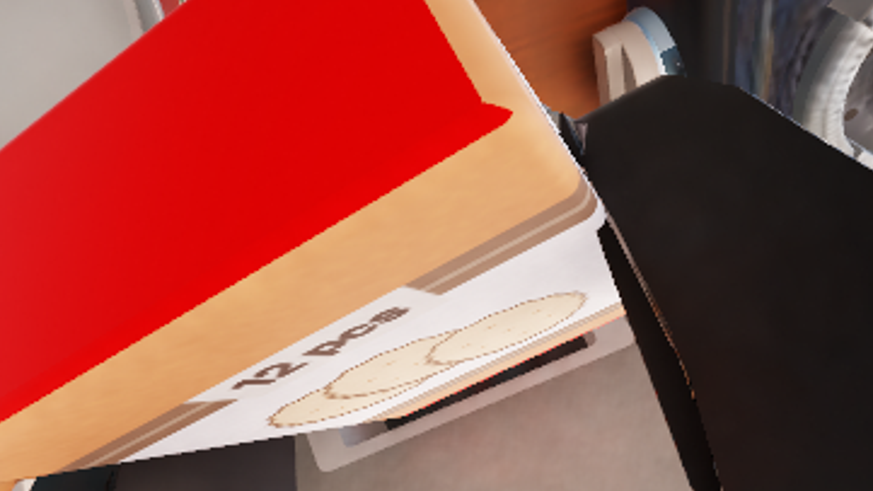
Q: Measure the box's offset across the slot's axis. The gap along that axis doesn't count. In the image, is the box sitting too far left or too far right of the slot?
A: Right

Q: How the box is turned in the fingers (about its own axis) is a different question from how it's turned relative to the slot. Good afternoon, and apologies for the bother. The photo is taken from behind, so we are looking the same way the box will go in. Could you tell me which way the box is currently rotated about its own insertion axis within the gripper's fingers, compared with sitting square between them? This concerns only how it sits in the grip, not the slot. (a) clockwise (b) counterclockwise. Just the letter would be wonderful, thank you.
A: b

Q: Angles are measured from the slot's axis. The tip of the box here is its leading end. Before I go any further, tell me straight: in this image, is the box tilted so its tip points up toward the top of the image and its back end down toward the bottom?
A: Yes

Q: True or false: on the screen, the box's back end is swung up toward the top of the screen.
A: False

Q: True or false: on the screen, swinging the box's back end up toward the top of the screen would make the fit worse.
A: False

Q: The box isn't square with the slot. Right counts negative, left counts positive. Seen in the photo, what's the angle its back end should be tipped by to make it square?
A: -13°

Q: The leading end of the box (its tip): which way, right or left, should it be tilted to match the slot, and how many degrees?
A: Left, 13°

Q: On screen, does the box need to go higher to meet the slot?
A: No

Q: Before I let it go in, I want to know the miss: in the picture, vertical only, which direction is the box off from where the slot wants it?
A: Up
